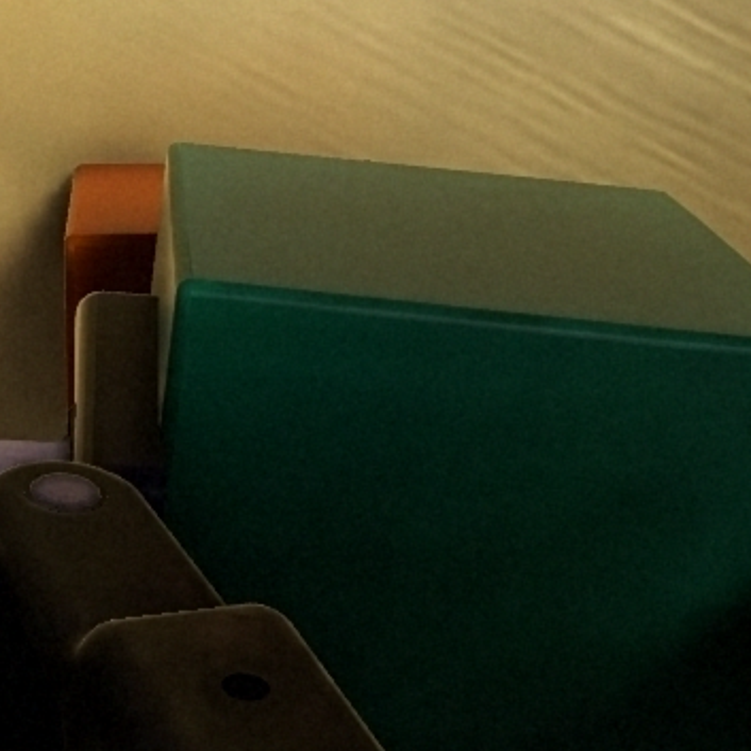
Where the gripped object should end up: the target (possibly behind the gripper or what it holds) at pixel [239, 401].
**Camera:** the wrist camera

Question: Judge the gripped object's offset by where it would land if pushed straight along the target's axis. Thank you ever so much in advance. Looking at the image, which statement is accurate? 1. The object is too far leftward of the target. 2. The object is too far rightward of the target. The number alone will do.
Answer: 2
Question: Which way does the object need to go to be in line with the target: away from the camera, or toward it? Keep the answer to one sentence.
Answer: It needs to go away from the camera.
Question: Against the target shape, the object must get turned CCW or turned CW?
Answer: CCW
